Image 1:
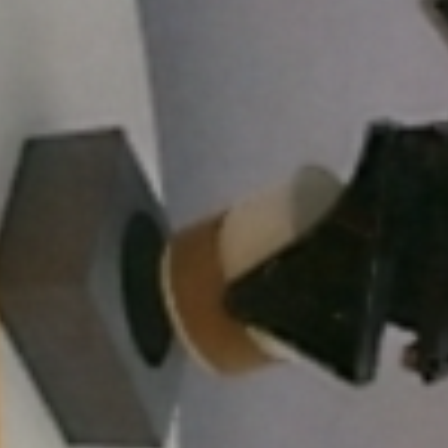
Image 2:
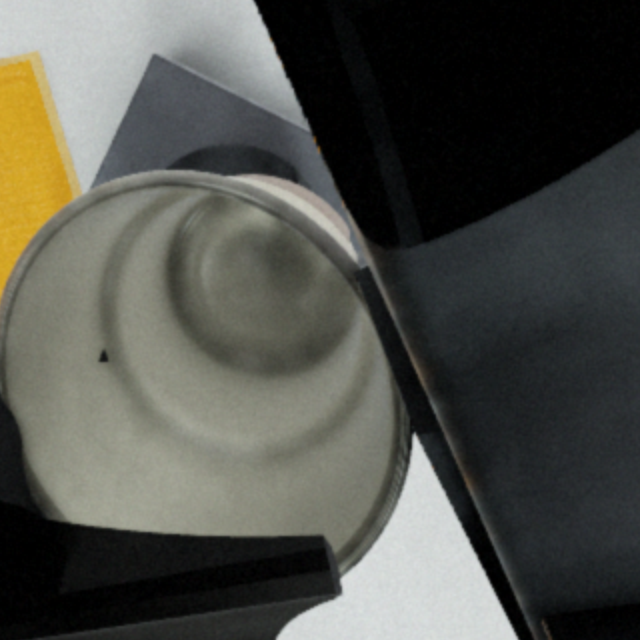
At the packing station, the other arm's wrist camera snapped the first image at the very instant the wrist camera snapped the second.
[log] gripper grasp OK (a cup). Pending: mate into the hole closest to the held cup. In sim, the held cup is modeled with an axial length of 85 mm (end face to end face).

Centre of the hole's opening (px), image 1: (150, 289)
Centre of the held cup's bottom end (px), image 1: (200, 305)
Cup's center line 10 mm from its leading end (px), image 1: (216, 299)
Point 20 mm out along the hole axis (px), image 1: (188, 288)
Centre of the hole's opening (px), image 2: (230, 237)
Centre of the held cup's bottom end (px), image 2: (257, 276)
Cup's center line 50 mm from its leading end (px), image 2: (222, 327)
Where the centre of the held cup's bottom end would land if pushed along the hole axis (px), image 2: (251, 251)
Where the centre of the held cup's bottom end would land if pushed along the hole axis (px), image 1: (156, 306)
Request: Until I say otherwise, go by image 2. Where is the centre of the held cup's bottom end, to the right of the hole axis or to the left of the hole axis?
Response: Right
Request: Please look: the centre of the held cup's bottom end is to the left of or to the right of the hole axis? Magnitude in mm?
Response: Right, 7 mm
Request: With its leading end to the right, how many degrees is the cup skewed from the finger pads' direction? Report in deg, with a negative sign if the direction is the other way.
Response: 1
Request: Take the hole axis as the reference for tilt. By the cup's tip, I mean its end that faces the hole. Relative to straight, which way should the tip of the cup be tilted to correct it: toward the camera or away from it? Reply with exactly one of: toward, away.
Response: toward
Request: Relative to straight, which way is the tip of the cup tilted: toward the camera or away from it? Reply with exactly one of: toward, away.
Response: away
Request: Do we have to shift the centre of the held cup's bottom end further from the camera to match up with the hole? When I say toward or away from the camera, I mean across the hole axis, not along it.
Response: No
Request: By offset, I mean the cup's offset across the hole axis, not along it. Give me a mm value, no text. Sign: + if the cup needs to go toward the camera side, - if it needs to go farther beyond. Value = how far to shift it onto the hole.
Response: 7
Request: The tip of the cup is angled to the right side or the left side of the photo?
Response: It is angled to the right side.
